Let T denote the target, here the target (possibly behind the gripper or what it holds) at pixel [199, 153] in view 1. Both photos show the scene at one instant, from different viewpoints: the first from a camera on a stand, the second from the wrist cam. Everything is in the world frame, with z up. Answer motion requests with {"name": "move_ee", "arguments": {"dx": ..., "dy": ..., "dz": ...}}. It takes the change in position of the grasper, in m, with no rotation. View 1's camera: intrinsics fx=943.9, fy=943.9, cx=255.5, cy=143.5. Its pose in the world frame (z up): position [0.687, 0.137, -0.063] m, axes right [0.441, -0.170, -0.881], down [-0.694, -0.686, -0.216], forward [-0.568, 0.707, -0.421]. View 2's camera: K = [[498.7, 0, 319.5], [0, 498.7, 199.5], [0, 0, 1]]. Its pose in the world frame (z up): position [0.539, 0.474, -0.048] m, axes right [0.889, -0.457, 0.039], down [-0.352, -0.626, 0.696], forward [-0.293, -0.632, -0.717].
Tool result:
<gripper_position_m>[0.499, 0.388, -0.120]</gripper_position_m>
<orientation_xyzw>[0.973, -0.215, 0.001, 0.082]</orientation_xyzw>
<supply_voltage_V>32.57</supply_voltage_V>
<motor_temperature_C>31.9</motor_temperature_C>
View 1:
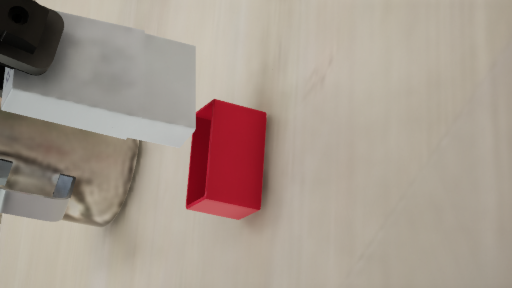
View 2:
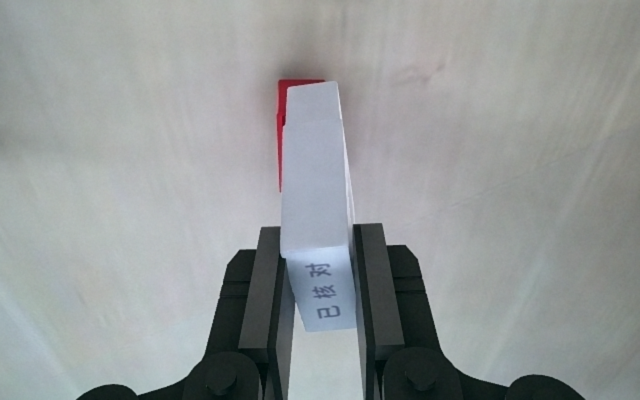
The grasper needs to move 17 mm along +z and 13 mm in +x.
{"name": "move_ee", "arguments": {"dx": 0.013, "dy": 0.000, "dz": 0.017}}
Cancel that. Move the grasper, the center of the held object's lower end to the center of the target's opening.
{"name": "move_ee", "arguments": {"dx": -0.013, "dy": -0.013, "dz": -0.009}}
